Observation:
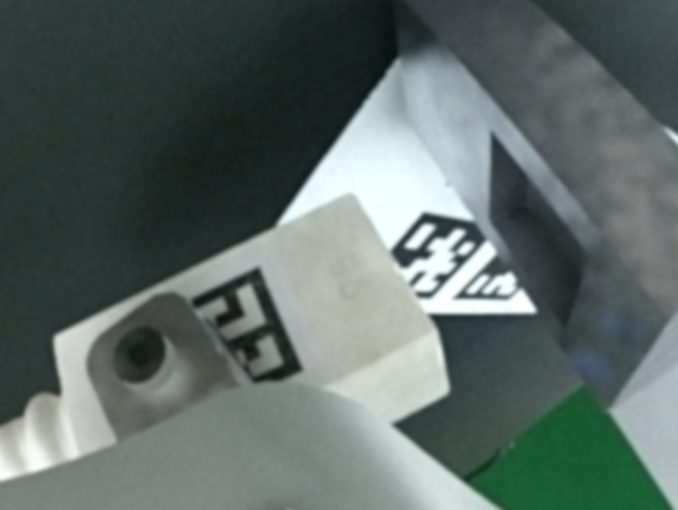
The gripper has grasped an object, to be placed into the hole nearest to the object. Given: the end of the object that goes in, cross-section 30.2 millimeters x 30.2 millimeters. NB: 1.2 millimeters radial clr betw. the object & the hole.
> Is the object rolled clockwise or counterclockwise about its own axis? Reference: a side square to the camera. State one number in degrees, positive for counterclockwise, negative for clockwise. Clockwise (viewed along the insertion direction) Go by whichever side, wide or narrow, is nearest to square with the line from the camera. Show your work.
Across its leading end, its midline runs from (368, 234) to (445, 367)
Square to the camera, that would run from (365, 221) to (443, 372)
So it's rolled about 26° counterclockwise
Answer: 26

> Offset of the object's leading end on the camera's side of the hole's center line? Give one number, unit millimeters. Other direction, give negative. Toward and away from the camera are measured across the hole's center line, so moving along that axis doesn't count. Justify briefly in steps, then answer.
Leading end at (404, 297), hole at (530, 235)
Gap along the axis ≈ 29.1 mm
Pushed straight in, it lands at (544, 227)
Its miss has a component of 15.9 px closer to the camera
Scale that way ≈ 1.8 px/mm
Offset = 15.9 / 1.8 = 8.8 mm
Answer: 8.8

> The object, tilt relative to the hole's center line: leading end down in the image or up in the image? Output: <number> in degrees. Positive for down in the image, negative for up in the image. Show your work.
Leading end at (404, 297)
50 mm back along its center line: (154, 418)
If it were straight, that would be at (149, 411)
The difference has a component of 8.0 px down in the image
At about 5.67 px/mm, that's 8.0 / 5.67 = 1.4 mm
Its back end leans asin(1.4 / 50) = 2° that way, so its leading end points up in the image
Answer: -2

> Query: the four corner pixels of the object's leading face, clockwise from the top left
(352, 187), (439, 332), (450, 393), (380, 272)

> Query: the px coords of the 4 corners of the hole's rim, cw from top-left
(489, 127), (589, 254), (565, 331), (488, 221)

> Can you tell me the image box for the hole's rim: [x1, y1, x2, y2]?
[488, 127, 589, 331]

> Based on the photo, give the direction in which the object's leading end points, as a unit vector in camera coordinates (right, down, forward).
[0.88, -0.43, 0.21]
